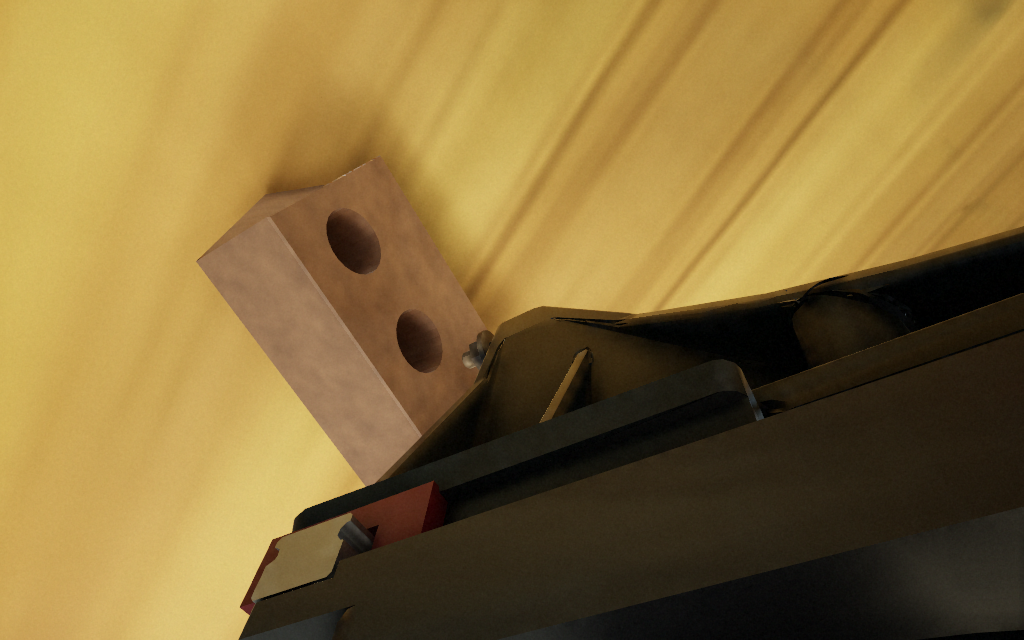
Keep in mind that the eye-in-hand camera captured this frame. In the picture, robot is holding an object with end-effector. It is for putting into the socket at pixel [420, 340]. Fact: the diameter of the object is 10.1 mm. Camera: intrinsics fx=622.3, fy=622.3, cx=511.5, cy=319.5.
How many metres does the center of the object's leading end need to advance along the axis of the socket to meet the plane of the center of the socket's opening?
0.0061 m
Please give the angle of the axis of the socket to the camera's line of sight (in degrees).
52 degrees
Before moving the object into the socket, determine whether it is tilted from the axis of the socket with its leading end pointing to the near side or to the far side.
Near side
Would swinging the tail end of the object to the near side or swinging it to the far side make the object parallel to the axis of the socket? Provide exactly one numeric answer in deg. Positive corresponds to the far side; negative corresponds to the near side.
-9
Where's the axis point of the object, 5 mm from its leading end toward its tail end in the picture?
(483, 354)
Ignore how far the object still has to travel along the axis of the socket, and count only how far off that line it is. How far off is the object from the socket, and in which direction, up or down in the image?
8.3 mm down
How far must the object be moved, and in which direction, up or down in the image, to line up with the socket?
8.3 mm up
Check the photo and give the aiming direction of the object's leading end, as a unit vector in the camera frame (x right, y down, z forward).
[-0.86, 0.36, 0.36]
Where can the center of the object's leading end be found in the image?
(465, 361)
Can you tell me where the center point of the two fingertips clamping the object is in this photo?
(557, 315)
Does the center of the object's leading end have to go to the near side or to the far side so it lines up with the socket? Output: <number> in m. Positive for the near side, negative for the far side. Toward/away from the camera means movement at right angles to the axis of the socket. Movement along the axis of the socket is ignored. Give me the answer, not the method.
0.0060
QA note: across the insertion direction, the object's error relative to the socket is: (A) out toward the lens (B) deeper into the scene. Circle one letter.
B
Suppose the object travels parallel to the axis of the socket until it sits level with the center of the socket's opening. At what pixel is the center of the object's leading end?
(446, 367)
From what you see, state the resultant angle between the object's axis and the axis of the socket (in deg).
9 degrees
